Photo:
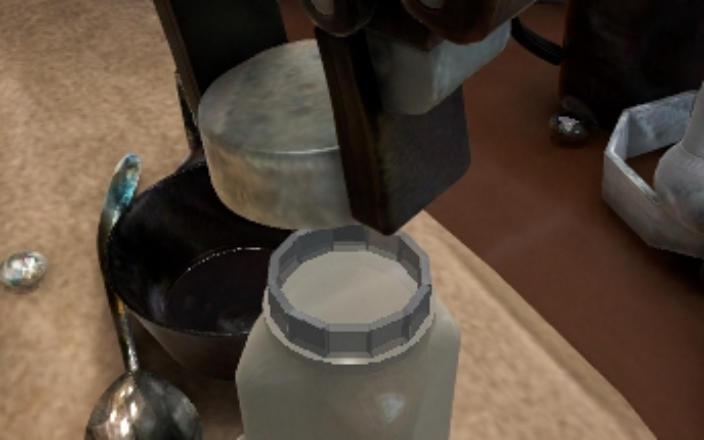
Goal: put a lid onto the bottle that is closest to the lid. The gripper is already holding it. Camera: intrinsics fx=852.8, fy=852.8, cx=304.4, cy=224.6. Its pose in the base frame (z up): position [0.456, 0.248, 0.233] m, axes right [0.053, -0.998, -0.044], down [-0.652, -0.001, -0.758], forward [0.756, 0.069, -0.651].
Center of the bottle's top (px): (348, 270)
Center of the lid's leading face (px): (322, 164)
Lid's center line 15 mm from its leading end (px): (312, 92)
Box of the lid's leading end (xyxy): [212, 107, 434, 233]
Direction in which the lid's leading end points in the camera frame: [0.13, 0.78, 0.61]
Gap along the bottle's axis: 32.7 mm
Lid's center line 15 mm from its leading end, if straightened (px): (320, 94)
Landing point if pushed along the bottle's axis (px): (327, 290)

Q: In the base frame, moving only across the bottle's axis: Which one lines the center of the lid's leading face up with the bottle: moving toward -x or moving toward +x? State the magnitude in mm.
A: +x, 6.2 mm

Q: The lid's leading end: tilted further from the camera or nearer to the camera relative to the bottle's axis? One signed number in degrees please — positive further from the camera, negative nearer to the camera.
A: -2

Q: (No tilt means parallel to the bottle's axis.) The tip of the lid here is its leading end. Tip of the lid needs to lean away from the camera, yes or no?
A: Yes

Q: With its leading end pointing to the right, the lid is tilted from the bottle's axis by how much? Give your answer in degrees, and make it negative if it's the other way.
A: 5

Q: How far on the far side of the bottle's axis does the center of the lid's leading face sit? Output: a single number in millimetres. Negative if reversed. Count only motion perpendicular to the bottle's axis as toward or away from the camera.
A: -6.0

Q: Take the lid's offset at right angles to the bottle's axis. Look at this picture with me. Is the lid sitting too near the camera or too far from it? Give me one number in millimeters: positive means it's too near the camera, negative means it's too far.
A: +6.0 mm

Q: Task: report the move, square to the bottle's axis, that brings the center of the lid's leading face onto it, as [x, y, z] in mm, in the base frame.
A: [6.2, -4.3, 0.0]

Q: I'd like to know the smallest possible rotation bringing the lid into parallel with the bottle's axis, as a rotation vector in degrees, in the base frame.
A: [5, -2, 0]

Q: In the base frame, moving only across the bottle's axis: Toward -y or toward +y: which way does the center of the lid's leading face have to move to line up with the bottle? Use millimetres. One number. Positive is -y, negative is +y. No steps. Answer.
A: 4.3
